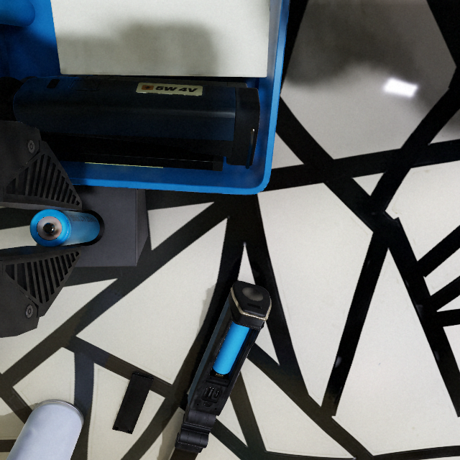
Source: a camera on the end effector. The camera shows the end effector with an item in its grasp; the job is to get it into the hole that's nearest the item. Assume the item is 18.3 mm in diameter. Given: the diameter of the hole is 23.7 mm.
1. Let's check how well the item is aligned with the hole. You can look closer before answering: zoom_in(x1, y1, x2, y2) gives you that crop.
zoom_in(20, 170, 120, 270)
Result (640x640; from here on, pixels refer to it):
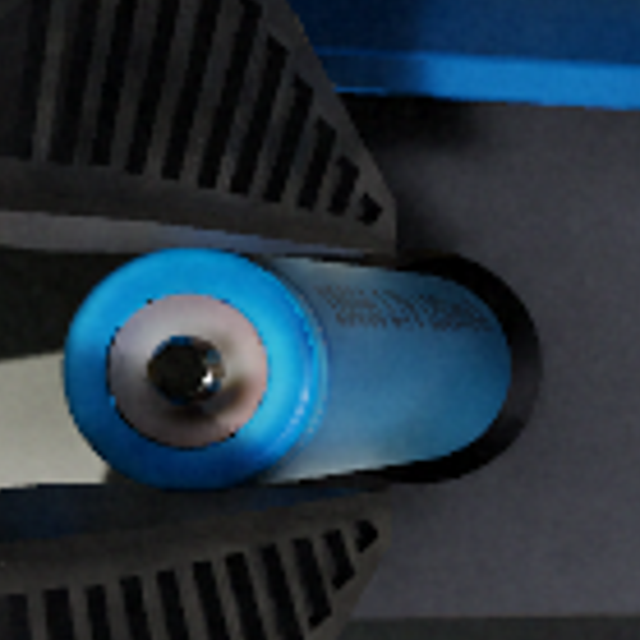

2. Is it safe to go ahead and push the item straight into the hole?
Not yet. Swing the item's back end 6° right, pivoting on its leading end. Then push it straight in.
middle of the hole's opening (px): [419, 366]
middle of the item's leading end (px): [417, 367]
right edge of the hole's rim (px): [542, 366]
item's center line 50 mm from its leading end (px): [258, 369]
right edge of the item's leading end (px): [512, 367]
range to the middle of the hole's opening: 27.8 cm
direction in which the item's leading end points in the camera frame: [-0.10, -0.01, 0.99]

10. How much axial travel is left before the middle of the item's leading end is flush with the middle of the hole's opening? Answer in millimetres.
Can't tell exactly from nearly end-on: roughly 0 to 19 mm. A side view would settle it.
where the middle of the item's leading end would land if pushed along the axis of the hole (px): [423, 367]
